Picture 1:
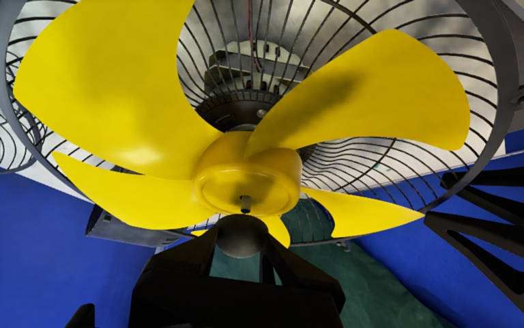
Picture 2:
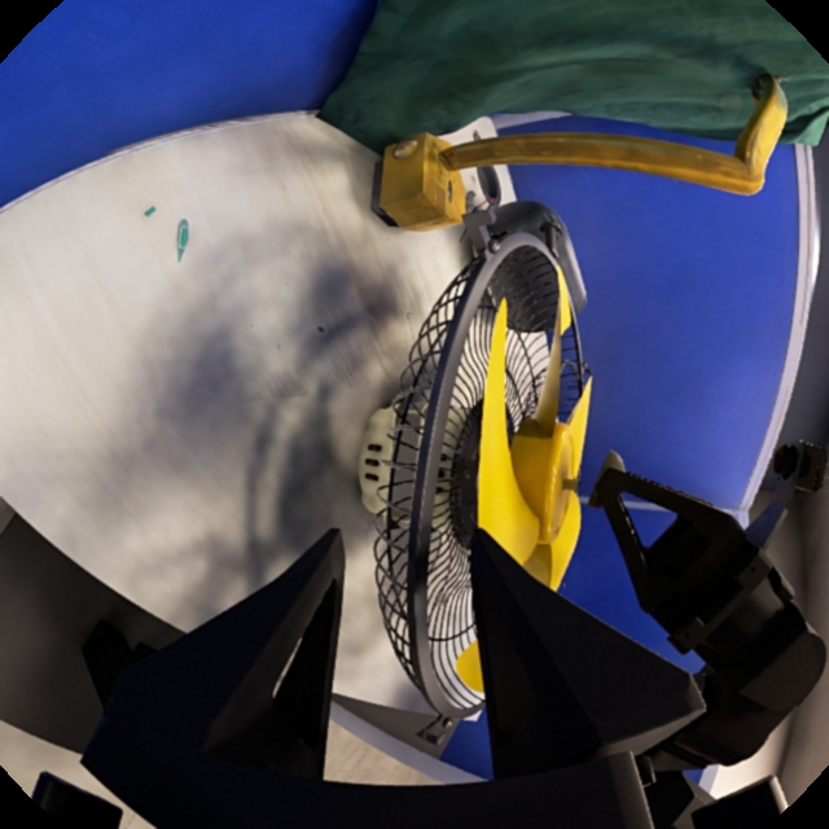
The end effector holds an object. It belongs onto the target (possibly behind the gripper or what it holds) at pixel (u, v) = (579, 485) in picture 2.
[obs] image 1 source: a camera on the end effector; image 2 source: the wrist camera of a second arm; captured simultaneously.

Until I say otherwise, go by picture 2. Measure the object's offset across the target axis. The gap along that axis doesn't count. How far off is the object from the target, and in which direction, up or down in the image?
6 mm up
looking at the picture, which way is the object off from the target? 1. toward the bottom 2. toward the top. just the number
2
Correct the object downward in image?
Yes
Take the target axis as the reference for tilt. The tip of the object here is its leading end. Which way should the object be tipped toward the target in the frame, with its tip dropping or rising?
dropping
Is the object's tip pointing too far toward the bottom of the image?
No
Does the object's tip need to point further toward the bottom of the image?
Yes
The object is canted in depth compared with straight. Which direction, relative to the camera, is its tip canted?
Toward the camera
